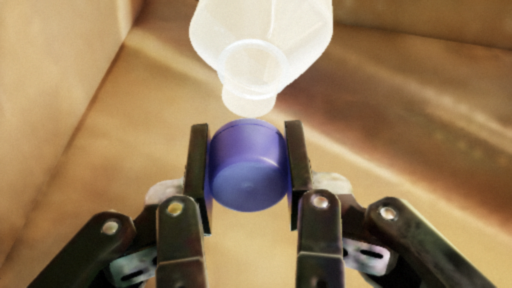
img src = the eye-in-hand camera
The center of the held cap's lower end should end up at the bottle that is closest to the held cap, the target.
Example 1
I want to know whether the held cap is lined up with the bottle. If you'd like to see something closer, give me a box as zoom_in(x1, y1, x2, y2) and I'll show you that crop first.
zoom_in(190, 60, 360, 230)
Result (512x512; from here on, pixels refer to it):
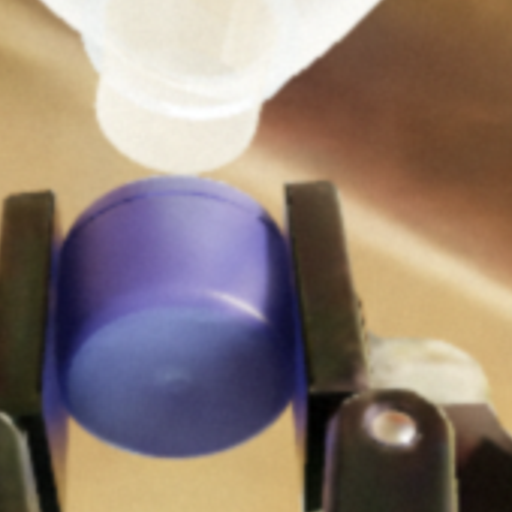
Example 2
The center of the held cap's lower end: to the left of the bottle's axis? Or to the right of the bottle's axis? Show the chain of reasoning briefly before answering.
Leading end at [174, 261], bottle at [176, 113]
Gap along the axis ≈ 26.6 mm
Pushed straight on, it lands at [195, 125]
Its miss has a component of 20.3 px to the right
Scale that way ≈ 7.07 px/mm
Offset = 20.3 / 7.07 = 2.9 mm
Final answer: Right
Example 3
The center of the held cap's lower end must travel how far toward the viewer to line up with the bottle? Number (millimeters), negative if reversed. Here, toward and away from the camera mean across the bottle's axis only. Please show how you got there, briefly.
Leading end at [174, 261], bottle at [176, 113]
Gap along the axis ≈ 26.6 mm
Pushed straight on, it lands at [195, 125]
Its miss has a component of 8.2 px away from the viewer
Scale that way ≈ 5.34 px/mm
Offset = 8.2 / 5.34 = 1.5 mm
Final answer: 1.5
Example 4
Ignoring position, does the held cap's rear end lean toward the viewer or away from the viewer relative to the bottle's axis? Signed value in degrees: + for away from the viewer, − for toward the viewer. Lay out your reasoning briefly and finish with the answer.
Leading end at [174, 261]
20 mm back along its center line: [176, 374]
If it were straight, that would be at [155, 386]
The difference has a component of 13.1 px toward the viewer
At about 5.21 px/mm, that's 13.1 / 5.21 = 2.5 mm
Its rear end leans asin(2.5 / 20) = 7° that way, so its leading end points away from the viewer
Final answer: -7
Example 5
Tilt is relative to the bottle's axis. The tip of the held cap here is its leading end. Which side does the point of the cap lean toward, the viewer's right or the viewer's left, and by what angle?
The viewer's left, 6°
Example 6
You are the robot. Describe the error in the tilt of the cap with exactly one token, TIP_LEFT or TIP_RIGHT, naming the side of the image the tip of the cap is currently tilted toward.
TIP_LEFT
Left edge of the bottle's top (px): [95, 100]
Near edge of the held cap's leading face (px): [188, 170]
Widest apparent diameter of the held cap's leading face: 228 px
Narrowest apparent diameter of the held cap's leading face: 172 px
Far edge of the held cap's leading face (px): [162, 343]
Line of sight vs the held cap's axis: 41°
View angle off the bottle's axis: 41°
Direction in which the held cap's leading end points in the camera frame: [-0.03, -0.65, 0.76]
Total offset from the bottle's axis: 3.2 mm
